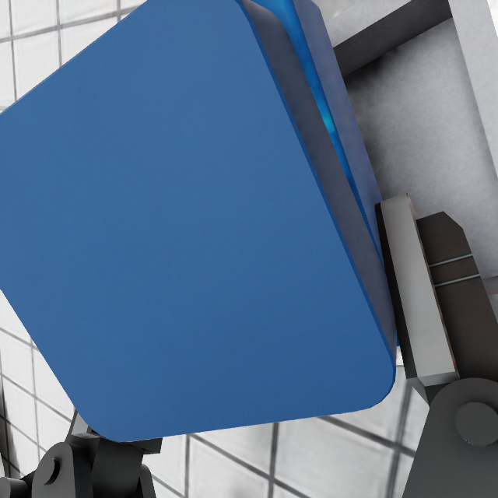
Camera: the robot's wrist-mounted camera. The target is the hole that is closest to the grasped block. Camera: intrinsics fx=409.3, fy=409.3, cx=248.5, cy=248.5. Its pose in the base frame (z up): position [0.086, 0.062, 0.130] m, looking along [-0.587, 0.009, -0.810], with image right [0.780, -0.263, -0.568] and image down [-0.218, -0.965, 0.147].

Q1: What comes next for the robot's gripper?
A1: Tilt the grasped block's rear end 13° up in the image and 14° away from the camera, pivoting on its leading end. Shift the grasped block 20.3 mm towards the camera. Then guide it straight in.
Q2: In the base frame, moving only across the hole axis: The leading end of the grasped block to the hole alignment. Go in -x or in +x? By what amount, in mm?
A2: +x, 19.8 mm
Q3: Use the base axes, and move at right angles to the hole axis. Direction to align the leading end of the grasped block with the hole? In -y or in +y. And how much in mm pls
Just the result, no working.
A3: -y, 4.5 mm
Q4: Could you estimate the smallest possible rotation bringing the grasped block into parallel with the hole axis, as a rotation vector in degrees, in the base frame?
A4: [-16, -11, 0]
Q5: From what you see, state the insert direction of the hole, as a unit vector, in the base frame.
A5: [0.00, 0.00, -1.00]
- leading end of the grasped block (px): [244, 198]
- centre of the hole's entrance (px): [340, 190]
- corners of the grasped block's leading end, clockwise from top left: [97, 122], [318, 1], [411, 284], [196, 330]
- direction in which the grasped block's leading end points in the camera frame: [0.33, -0.36, 0.88]
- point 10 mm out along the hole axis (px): [324, 191]
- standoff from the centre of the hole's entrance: 15.5 mm
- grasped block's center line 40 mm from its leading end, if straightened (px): [119, 209]
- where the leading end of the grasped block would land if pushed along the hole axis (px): [274, 196]
